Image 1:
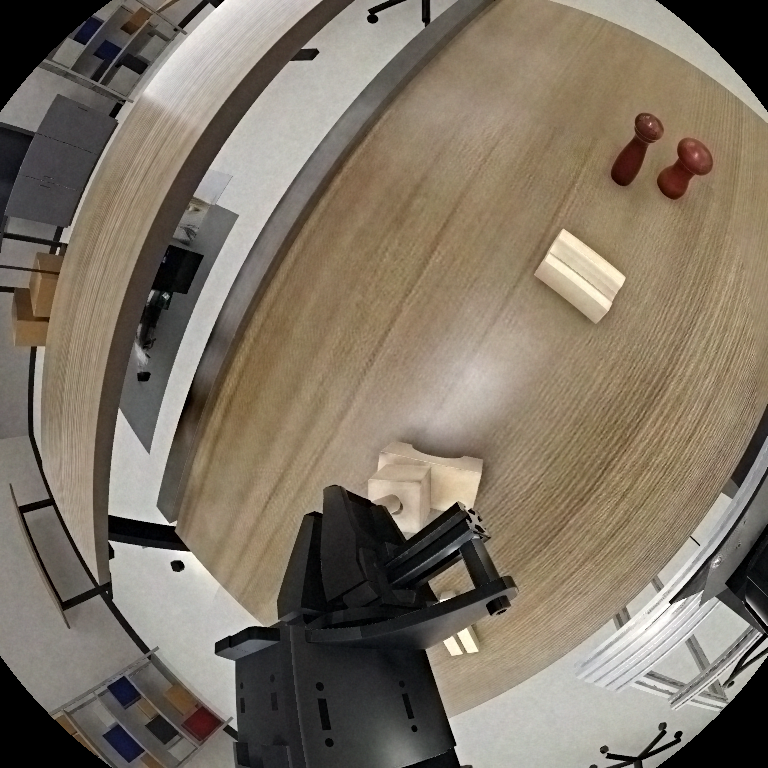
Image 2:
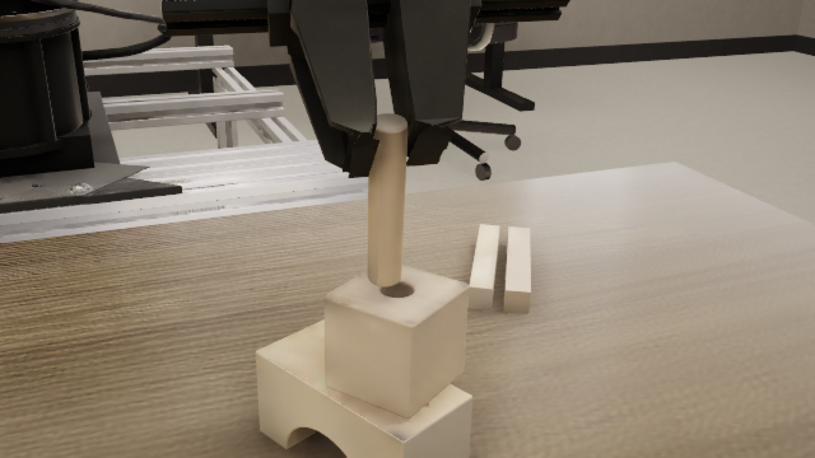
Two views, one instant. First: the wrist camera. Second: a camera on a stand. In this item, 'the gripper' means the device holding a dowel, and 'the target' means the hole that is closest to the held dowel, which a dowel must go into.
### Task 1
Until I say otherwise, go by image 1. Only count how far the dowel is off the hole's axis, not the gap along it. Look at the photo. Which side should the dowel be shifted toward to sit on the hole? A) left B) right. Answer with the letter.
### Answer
A

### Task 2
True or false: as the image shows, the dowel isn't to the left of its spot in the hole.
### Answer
True

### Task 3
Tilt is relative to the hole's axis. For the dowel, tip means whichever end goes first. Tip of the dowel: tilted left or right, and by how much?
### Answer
Right by 8°

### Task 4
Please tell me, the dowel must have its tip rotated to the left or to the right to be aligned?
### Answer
To the left.

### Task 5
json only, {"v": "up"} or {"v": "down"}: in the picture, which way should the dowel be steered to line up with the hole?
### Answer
{"v": "down"}

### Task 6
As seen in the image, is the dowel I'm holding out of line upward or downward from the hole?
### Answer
upward

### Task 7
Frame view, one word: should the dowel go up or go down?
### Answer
down

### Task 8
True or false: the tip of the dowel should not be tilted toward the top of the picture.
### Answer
False

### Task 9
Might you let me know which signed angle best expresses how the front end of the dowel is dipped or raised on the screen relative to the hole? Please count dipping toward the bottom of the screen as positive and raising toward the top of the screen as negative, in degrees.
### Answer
+11°

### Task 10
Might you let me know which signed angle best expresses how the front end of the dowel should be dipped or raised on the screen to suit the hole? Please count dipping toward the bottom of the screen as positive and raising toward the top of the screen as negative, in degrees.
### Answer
-11°
